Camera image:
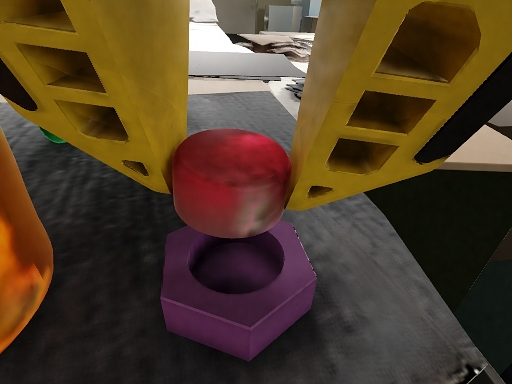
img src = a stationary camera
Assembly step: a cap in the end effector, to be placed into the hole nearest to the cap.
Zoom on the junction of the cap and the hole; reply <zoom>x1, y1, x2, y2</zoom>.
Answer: <zoom>70, 94, 360, 384</zoom>
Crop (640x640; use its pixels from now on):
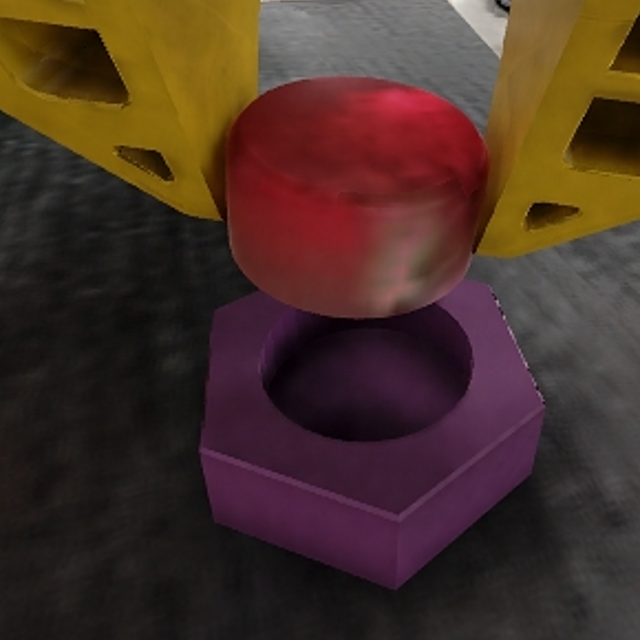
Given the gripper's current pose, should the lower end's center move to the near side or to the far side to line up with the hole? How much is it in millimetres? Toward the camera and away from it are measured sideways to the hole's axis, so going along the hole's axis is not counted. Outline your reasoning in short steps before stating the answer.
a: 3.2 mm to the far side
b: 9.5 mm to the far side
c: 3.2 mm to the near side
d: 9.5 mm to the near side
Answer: Lower end at (353, 238), hole at (367, 353)
Gap along the axis ≈ 24.7 mm
Pushed straight in, it lands at (354, 367)
Its miss has a component of 14.6 px to the near side
Scale that way ≈ 4.62 px/mm
Offset = 14.6 / 4.62 = 3.2 mm
So: a
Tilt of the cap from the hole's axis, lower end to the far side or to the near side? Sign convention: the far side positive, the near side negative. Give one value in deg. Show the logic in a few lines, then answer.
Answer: If it were straight, the cap would be seen about 55° from end-on
It's seen about 52° from end-on
Its back end leans 55 - 52 = 3° to the near side, so its lower end points to the far side
So: 3
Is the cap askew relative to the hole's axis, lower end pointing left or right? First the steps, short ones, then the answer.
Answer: Lower end at (353, 238)
10 mm back along its center line: (359, 176)
If it were straight, that would be at (352, 173)
The difference has a component of 6.5 px right
At about 7.92 px/mm, that's 6.5 / 7.92 = 0.8 mm
Its back end leans asin(0.8 / 10) = 5° that way, so its lower end points left
So: Left
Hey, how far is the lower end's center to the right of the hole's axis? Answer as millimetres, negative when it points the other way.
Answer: -2.0
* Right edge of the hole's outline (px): (472, 351)
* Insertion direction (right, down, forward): [-0.04, 0.84, 0.54]
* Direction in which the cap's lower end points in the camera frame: [-0.13, 0.80, 0.58]
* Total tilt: 6 deg
